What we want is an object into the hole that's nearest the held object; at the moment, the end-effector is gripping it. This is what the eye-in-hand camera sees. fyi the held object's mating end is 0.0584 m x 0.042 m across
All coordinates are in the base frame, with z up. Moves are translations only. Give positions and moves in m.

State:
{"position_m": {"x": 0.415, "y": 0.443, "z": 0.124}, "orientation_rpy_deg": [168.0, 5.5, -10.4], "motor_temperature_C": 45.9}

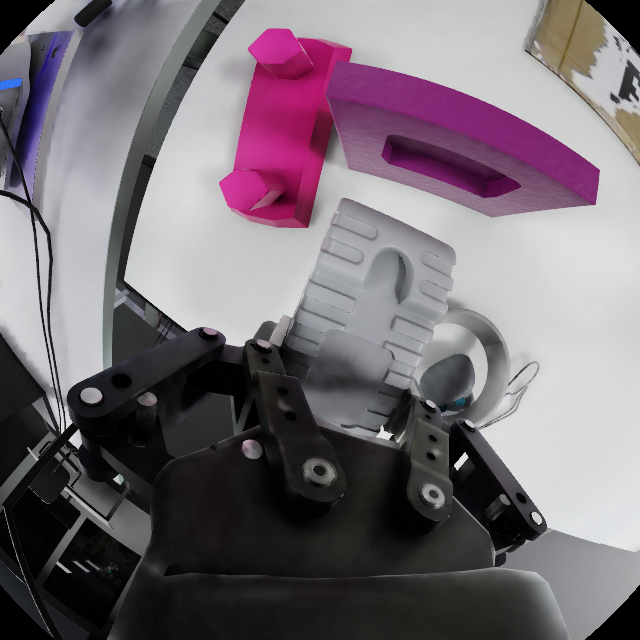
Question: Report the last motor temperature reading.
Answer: 45.9 C
